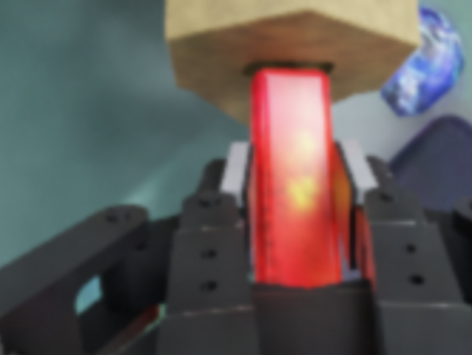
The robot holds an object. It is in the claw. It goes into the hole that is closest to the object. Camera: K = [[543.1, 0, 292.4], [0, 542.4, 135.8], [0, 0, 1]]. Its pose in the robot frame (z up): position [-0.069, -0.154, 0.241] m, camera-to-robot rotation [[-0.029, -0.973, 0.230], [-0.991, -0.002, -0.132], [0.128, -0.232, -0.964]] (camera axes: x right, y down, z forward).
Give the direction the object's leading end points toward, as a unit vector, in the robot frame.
[1.00, 0.01, -0.02]

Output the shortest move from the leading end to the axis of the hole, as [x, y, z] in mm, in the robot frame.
[0.0, -0.4, -4.6]

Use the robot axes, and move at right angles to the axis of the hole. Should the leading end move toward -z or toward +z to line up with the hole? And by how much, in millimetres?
Can't tell exactly from this view: somewhere between 7.0 mm -z and 4.0 mm +z. I'd look again from closer, or from another side.

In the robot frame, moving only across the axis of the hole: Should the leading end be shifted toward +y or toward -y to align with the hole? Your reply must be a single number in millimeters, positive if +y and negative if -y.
-0.4

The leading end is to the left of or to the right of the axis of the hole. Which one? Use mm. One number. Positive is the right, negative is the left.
0.2

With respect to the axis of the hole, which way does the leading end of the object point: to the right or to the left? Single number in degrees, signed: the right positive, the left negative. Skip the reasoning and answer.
-1

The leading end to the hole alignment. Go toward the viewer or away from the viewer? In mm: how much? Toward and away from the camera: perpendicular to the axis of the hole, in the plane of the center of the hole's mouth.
Hard to tell from this view: probably between 6.0 mm toward and 6.0 mm away. A closer look or another angle would help.
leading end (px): [289, 71]
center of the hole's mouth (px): [288, 69]
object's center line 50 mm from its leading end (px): [296, 229]
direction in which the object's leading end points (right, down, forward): [-0.04, -0.97, 0.25]
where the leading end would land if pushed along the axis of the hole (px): [288, 64]
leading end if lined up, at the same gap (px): [288, 76]
